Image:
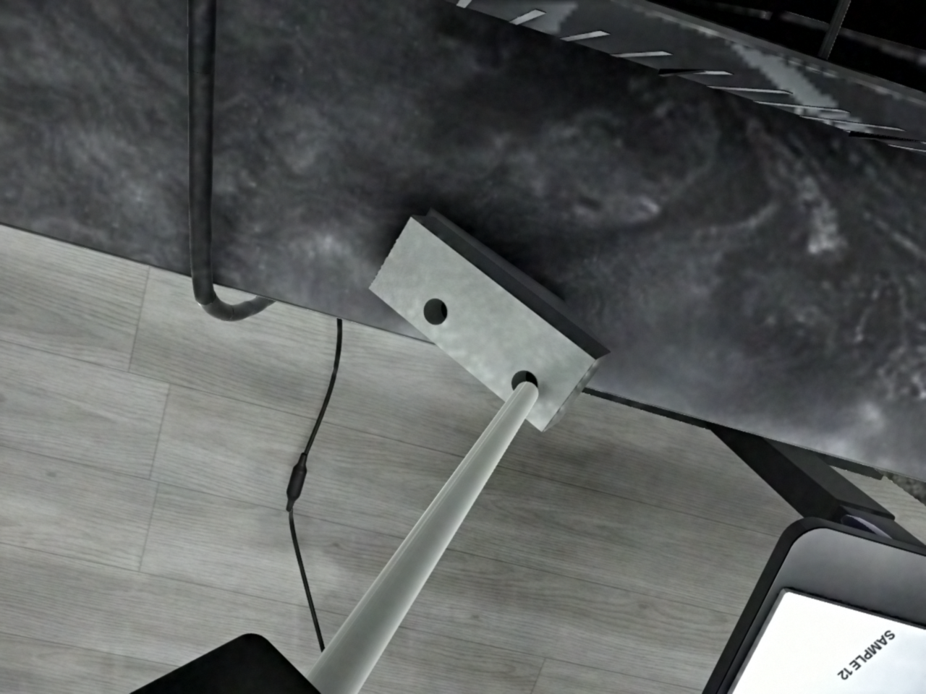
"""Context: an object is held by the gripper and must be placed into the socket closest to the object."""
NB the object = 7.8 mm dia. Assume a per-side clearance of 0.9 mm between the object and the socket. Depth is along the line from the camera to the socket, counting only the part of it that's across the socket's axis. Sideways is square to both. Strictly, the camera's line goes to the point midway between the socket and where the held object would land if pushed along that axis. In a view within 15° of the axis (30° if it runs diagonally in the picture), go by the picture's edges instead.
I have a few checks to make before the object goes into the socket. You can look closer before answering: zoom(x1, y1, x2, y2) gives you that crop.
zoom(470, 340, 570, 440)
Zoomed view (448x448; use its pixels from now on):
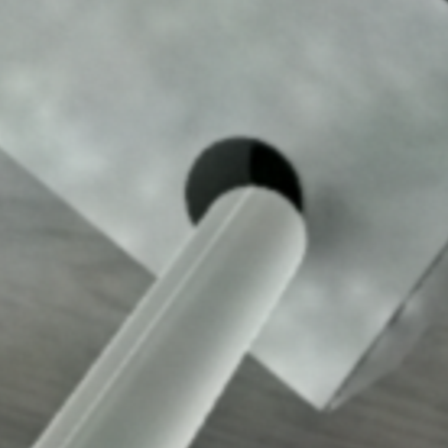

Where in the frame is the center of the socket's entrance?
(243, 198)

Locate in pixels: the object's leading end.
(254, 236)

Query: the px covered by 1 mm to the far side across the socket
12.1

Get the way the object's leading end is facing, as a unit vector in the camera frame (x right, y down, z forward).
[0.27, -0.23, 0.94]

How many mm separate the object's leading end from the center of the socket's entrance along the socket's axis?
4.7 mm

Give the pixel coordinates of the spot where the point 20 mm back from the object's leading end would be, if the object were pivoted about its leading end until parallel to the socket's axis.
(153, 286)

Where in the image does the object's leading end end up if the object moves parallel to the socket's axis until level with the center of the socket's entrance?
(276, 225)

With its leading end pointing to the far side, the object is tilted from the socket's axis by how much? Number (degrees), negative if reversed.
6

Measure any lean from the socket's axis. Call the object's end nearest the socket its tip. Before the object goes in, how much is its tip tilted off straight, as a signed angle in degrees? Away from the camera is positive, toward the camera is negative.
+6°

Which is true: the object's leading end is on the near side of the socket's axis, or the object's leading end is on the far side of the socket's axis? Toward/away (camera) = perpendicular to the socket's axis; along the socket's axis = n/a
Near side

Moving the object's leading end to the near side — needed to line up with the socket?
No

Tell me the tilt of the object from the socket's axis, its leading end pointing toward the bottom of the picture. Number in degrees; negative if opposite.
-10

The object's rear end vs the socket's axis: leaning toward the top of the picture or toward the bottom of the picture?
Down
